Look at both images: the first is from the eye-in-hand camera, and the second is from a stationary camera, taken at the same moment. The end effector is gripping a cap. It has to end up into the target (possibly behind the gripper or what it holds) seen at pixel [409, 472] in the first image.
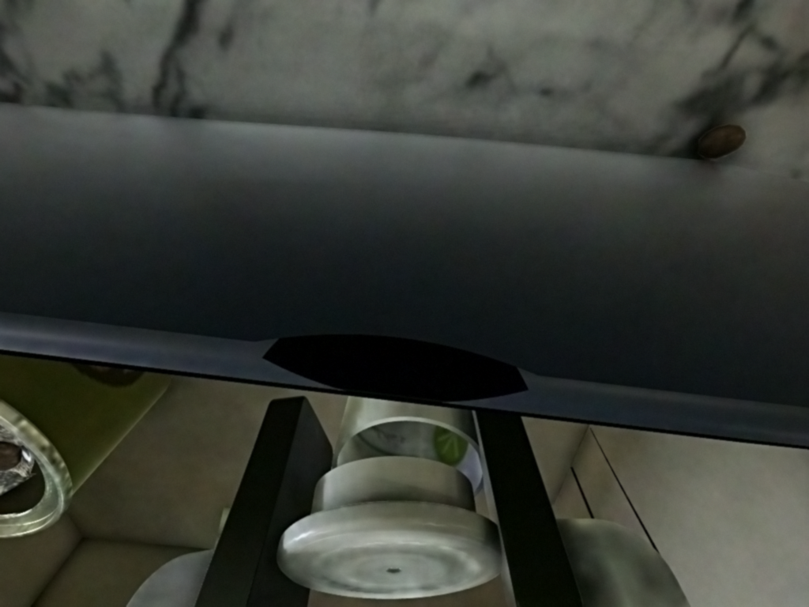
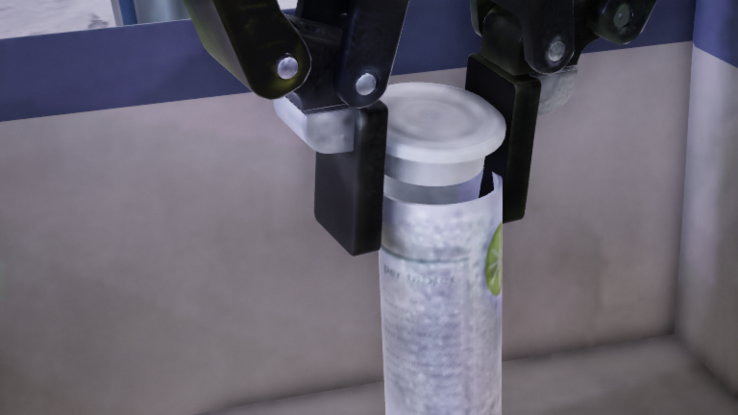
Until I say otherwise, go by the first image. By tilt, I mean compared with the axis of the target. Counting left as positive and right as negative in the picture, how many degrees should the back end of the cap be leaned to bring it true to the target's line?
4°

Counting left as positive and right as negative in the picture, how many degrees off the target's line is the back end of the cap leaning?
-4°

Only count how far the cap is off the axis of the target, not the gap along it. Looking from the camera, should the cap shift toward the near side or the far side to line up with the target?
Far side

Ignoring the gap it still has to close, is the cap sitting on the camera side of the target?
Yes

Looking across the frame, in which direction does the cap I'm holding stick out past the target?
To the left.

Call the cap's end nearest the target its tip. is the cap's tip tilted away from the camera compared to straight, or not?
no
